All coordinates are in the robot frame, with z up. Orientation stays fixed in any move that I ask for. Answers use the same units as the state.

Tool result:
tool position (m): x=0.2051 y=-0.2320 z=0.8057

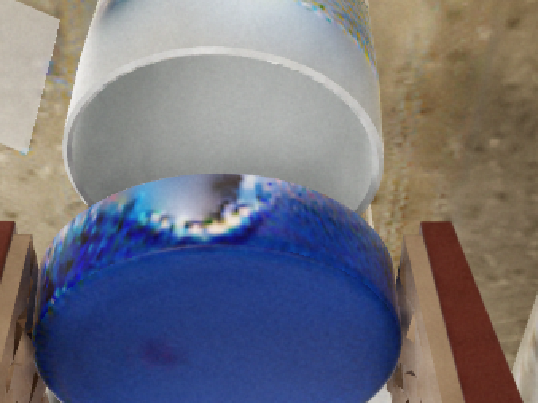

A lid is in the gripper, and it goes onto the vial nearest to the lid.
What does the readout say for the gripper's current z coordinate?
0.8057 m
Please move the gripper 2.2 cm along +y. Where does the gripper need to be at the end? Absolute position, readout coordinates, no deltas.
x=0.2051 y=-0.2100 z=0.8057
